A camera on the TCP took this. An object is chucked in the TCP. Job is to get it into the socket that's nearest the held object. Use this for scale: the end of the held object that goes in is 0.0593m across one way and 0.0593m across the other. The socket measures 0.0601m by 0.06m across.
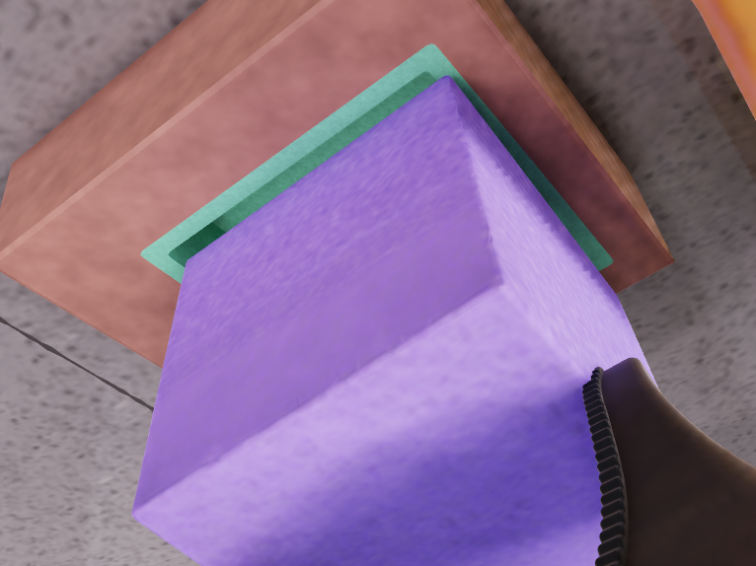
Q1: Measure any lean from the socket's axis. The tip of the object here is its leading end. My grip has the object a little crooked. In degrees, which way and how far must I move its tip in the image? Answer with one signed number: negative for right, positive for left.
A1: 2°
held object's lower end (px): (408, 278)
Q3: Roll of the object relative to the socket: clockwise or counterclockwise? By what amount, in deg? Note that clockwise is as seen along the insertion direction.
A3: clockwise, 1 deg
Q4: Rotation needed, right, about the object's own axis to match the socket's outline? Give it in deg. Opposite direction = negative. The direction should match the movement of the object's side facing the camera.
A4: -1
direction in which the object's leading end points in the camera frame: [-0.05, -0.58, 0.81]
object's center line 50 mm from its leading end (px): (434, 479)
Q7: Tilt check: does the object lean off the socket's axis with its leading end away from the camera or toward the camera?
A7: away
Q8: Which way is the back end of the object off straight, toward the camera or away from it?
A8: Toward the camera, by 11°.
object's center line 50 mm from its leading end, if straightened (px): (455, 513)
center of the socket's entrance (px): (388, 258)
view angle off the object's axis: 36 deg
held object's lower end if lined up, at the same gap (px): (393, 283)
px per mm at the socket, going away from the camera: 3.6
